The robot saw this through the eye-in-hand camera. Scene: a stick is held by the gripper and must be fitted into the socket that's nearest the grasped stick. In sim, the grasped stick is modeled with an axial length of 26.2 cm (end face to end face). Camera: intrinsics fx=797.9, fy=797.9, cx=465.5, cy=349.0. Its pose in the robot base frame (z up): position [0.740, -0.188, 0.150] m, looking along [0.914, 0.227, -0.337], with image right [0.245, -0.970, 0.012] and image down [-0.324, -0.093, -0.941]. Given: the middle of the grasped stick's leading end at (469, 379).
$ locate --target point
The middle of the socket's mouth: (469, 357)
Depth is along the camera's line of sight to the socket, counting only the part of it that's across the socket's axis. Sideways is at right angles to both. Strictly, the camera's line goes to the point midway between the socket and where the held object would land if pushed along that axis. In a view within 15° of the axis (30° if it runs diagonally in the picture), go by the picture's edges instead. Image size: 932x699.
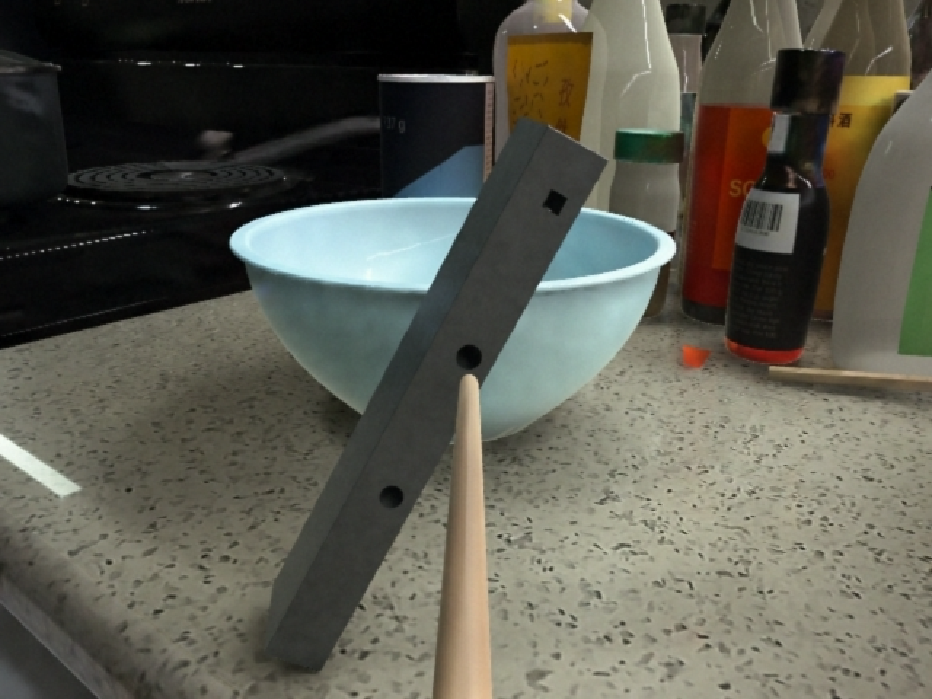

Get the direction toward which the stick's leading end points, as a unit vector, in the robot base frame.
[0.97, 0.23, -0.01]
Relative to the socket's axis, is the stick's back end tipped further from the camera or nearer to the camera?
Nearer
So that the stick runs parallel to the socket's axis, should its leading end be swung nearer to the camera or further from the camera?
Nearer
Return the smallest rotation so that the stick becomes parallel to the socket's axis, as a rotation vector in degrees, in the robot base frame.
[0, 0, 9]
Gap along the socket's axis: 0.0236 m
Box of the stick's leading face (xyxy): [460, 372, 477, 387]
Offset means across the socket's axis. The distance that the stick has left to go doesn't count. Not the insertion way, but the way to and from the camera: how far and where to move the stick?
5.0 mm farther from the camera
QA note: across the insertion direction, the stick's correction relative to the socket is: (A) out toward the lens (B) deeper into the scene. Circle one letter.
B
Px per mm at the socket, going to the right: 4.3
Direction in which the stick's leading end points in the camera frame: [0.01, -0.33, 0.94]
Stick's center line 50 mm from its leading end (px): (466, 509)
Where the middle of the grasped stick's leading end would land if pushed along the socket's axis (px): (454, 341)
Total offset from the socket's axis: 0.0053 m
